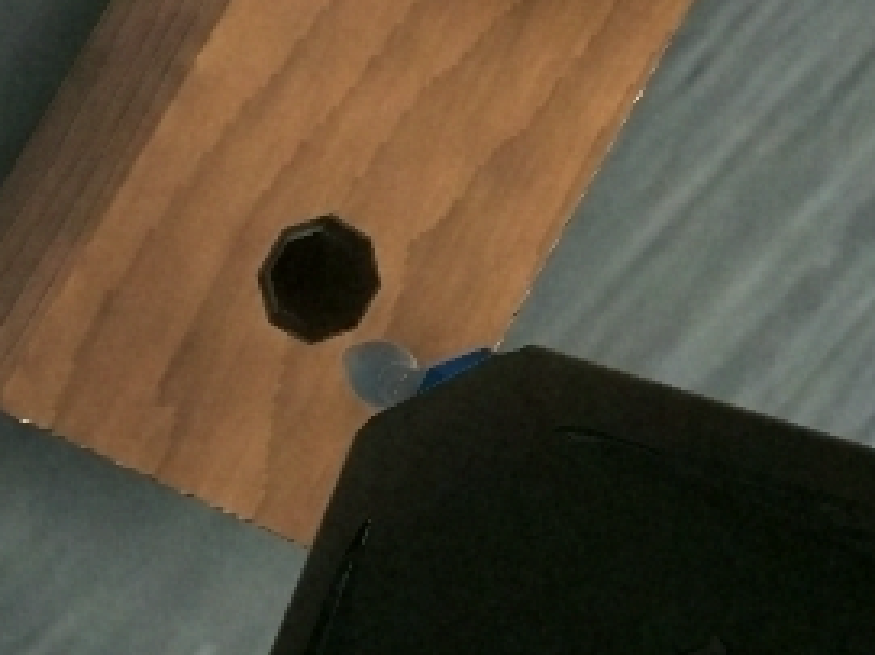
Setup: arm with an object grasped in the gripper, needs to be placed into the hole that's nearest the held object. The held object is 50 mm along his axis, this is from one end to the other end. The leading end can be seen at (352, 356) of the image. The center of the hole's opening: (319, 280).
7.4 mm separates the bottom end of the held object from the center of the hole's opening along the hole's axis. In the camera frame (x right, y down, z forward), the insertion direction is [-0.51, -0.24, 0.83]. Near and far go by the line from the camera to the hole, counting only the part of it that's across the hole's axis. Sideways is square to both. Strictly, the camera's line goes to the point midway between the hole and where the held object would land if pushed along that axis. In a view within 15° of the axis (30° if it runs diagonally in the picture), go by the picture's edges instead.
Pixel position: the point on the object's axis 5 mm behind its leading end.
(383, 374)
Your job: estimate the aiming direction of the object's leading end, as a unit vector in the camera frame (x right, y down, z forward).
[-0.53, -0.23, 0.82]
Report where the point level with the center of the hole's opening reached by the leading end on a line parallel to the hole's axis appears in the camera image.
(311, 331)
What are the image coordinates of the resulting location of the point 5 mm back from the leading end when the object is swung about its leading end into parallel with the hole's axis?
(382, 375)
